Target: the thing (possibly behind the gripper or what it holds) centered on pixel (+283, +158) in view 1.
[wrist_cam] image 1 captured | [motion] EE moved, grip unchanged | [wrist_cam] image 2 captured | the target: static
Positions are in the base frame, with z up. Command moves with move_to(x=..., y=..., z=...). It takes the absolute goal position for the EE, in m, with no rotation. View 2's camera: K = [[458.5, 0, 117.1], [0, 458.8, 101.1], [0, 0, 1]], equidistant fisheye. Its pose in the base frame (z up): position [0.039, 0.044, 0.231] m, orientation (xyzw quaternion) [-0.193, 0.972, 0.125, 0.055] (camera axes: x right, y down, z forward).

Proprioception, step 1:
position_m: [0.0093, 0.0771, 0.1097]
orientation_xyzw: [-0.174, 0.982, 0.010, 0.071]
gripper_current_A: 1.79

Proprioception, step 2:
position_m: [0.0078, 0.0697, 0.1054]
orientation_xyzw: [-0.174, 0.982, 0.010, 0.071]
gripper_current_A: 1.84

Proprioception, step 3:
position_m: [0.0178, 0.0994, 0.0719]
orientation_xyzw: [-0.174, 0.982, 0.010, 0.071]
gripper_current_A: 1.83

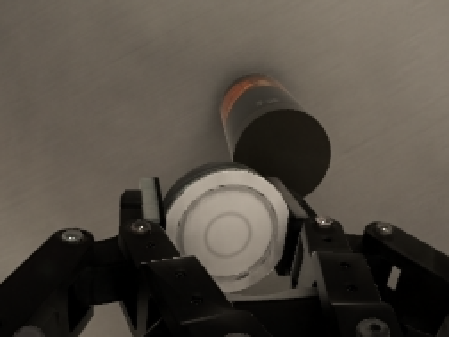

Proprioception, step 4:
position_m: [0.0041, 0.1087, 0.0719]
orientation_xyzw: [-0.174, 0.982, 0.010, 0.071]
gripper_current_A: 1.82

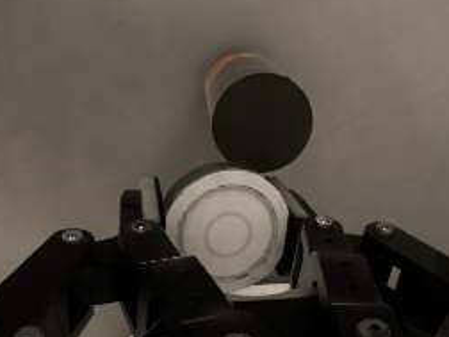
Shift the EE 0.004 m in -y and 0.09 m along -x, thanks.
move_to(x=-0.0859, y=0.1047, z=0.0719)
